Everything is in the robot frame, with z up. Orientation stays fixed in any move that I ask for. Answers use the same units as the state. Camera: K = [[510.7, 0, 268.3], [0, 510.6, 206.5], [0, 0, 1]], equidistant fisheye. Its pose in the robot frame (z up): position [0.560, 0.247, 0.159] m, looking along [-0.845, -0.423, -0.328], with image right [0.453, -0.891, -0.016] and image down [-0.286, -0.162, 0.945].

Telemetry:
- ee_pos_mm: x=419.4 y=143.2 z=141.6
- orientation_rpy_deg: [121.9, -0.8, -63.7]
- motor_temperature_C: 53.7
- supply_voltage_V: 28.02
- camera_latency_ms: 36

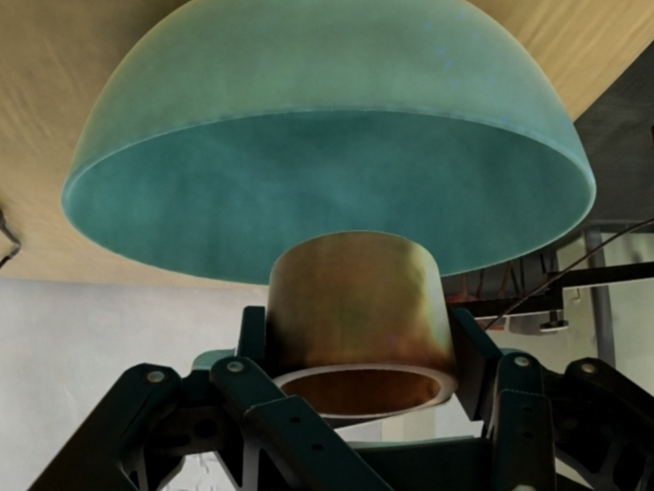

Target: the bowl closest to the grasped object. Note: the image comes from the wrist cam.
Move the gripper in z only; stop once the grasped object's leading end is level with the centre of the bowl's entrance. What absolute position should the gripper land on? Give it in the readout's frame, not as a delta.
x=419.4 y=143.2 z=132.3
